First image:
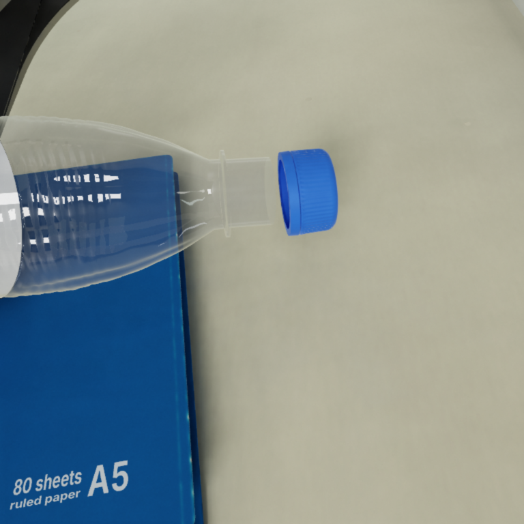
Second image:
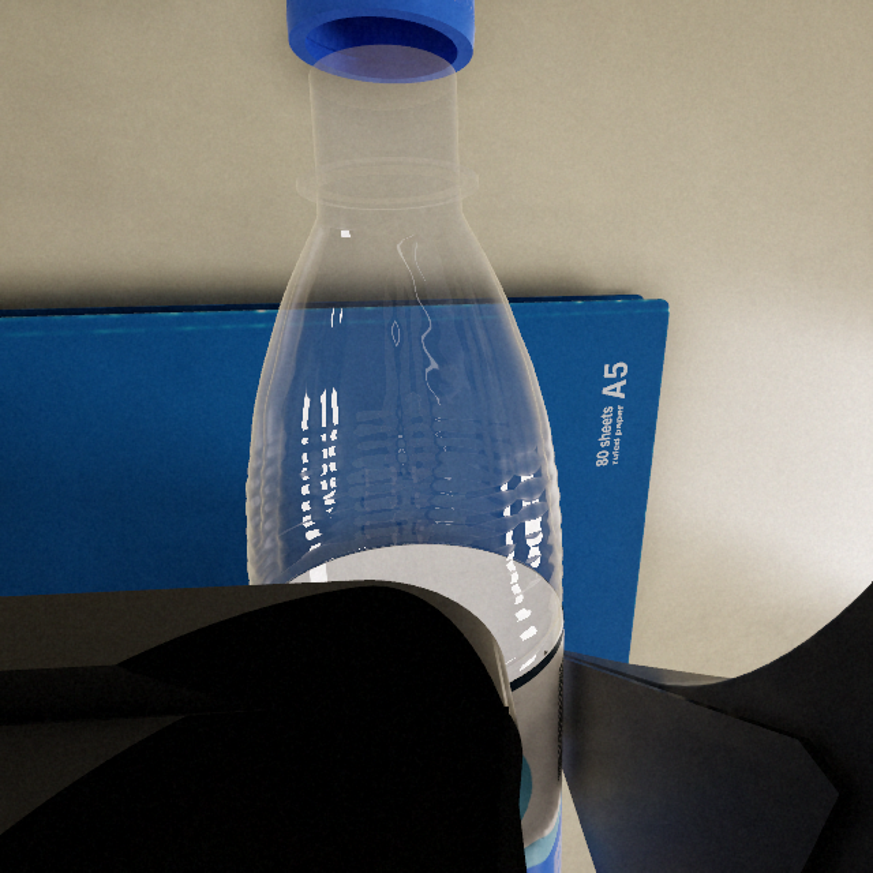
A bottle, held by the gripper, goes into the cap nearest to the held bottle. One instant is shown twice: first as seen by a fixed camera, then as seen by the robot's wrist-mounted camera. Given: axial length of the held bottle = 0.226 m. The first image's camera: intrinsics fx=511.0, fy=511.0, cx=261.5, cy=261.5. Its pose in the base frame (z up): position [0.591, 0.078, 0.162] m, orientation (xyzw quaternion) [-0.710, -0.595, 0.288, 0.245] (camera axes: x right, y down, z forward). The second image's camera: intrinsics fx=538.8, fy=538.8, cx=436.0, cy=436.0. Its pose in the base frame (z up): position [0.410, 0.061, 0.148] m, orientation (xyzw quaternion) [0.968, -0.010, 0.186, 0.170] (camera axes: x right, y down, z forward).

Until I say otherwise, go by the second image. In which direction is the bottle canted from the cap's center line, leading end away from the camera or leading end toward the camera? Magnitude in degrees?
away, 4.6°

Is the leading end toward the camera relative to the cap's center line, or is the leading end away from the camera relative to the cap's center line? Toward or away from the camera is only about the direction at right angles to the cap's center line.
toward

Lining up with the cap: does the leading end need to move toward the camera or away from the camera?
away

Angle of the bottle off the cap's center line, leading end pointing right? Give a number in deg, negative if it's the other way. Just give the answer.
-3.1

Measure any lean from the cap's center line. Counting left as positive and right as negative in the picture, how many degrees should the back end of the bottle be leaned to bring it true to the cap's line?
3.1°
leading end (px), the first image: x=270, y=191
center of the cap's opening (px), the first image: x=284, y=194
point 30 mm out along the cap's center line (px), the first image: x=204, y=204
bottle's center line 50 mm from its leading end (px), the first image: x=132, y=200
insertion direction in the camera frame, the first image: [0.99, -0.13, 0.05]
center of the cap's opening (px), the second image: x=382, y=51
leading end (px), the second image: x=383, y=81
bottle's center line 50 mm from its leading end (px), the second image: x=399, y=373
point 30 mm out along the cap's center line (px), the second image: x=383, y=236
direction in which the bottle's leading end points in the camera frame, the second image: [-0.04, -0.98, -0.21]
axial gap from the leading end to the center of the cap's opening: 5.2 mm
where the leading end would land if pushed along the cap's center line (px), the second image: x=383, y=46
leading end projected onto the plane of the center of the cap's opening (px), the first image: x=283, y=189
